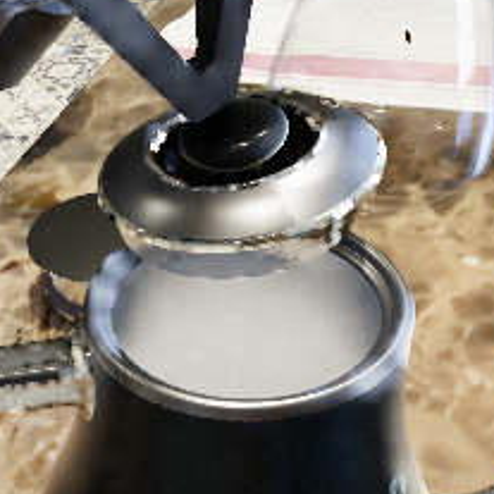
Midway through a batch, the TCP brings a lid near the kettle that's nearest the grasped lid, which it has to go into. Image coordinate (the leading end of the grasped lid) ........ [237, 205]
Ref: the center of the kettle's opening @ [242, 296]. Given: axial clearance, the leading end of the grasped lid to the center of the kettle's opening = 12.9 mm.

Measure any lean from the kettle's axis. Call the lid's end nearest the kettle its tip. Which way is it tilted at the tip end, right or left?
right
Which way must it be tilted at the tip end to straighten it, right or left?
left
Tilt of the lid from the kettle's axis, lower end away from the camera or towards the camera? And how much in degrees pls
1° away
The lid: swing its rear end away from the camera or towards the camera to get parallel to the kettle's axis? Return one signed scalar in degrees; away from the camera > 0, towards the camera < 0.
1
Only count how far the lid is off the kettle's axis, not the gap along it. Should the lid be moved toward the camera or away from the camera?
toward the camera
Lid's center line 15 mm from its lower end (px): [234, 161]
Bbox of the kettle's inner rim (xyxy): [95, 213, 401, 398]
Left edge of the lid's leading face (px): [120, 215]
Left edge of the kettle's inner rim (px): [95, 293]
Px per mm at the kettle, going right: 3.6
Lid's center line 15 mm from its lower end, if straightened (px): [239, 160]
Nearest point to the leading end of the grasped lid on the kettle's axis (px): [244, 259]
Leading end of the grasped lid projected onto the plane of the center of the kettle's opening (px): [235, 242]
